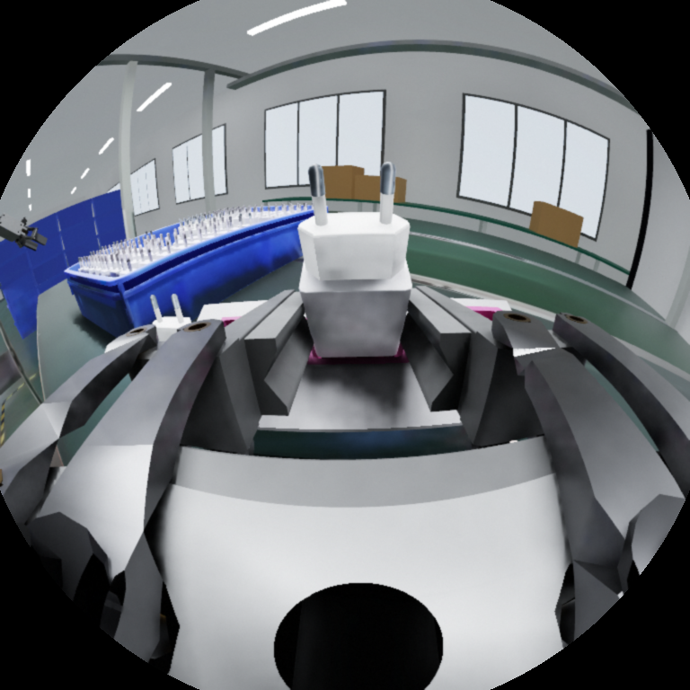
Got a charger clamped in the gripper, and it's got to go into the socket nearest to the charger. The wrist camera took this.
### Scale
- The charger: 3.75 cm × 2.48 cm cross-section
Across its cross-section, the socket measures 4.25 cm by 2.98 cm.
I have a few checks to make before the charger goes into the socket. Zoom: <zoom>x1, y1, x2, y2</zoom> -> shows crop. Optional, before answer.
<zoom>200, 120, 510, 430</zoom>
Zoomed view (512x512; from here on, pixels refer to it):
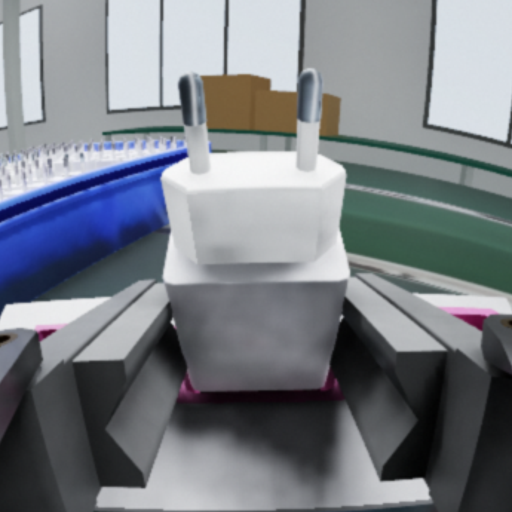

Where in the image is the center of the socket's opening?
[258, 349]

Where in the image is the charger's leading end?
[257, 354]

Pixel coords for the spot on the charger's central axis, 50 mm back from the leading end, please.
[254, 211]

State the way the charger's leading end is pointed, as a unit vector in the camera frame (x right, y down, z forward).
[0.05, 0.54, 0.84]

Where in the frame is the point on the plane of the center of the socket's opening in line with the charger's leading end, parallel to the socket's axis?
[257, 356]

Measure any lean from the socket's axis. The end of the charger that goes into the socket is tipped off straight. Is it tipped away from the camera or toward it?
away

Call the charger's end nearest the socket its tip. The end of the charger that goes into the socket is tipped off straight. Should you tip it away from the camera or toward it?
toward

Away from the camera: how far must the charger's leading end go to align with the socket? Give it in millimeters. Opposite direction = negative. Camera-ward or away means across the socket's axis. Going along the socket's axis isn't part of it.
3

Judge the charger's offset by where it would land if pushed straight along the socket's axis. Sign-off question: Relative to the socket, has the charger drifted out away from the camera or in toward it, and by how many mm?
In toward the camera, 3 mm

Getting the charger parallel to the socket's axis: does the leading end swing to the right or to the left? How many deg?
Left, 1.2 degrees

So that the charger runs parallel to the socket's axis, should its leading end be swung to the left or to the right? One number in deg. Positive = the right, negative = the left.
-1.2

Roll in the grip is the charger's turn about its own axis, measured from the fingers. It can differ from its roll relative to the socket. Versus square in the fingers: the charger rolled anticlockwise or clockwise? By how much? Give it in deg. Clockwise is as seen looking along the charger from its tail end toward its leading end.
Clockwise, 0.4 degrees
